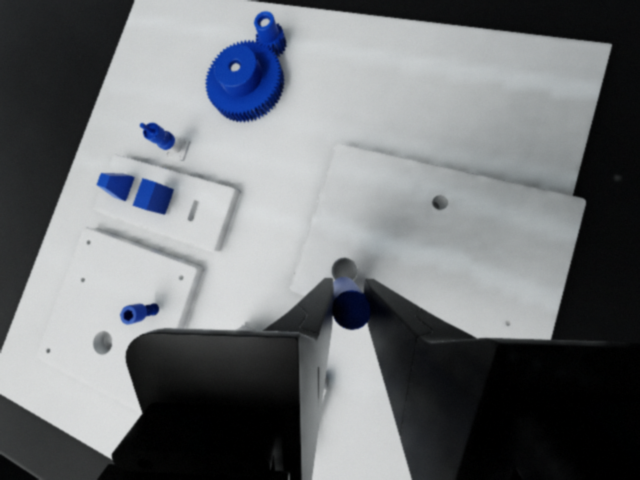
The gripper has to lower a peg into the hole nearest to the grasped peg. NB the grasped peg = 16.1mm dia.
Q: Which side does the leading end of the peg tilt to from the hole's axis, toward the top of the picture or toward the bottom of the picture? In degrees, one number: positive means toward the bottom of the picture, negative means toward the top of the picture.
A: -3

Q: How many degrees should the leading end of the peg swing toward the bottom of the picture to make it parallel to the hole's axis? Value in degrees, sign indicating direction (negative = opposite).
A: 3

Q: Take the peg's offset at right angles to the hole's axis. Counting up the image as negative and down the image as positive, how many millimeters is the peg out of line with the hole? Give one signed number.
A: +11.7 mm

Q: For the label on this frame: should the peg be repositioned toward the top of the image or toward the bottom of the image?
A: Top

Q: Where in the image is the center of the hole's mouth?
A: (344, 270)

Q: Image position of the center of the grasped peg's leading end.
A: (343, 289)

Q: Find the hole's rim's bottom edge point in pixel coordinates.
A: (344, 284)

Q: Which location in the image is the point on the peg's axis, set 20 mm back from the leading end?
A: (346, 295)

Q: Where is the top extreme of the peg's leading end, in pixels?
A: (343, 276)

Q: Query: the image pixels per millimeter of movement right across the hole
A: 1.6

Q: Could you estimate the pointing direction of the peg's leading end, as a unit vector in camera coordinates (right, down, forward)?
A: [0.04, 0.05, 1.00]

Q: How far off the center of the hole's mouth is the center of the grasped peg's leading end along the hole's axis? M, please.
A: Hard to tell when looking along the axis: roughly 0.0000 to 0.0140 m. A look from the side would settle it.

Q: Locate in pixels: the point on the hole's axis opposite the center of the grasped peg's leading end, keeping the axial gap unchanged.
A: (344, 270)

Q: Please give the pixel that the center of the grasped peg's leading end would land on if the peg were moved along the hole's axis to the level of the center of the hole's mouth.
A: (344, 289)
